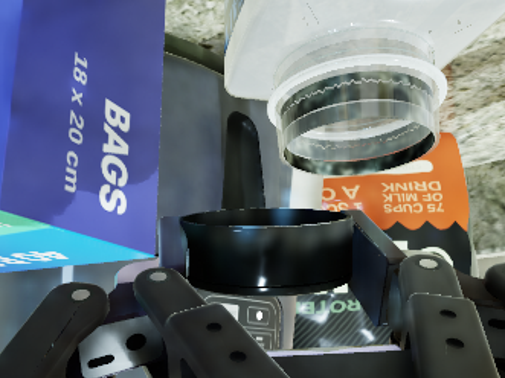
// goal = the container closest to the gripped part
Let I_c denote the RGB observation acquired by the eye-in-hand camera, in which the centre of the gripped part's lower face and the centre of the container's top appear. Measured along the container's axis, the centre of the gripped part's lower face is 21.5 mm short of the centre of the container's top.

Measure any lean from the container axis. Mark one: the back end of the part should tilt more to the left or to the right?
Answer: right
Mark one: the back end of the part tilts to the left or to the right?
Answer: left
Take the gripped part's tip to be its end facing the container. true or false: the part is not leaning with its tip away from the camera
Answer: true
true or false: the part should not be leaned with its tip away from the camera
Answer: false
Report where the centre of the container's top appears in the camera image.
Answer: [356, 150]
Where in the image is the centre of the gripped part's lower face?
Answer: [262, 216]
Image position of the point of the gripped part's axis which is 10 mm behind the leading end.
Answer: [263, 247]
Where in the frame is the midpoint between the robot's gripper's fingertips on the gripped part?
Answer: [258, 236]
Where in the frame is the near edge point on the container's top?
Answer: [362, 115]
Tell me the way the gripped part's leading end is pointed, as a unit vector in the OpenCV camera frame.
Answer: [-0.03, -0.99, -0.12]
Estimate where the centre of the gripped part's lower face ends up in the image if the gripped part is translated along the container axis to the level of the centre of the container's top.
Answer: [261, 153]
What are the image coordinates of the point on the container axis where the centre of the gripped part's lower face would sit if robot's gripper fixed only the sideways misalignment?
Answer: [360, 214]
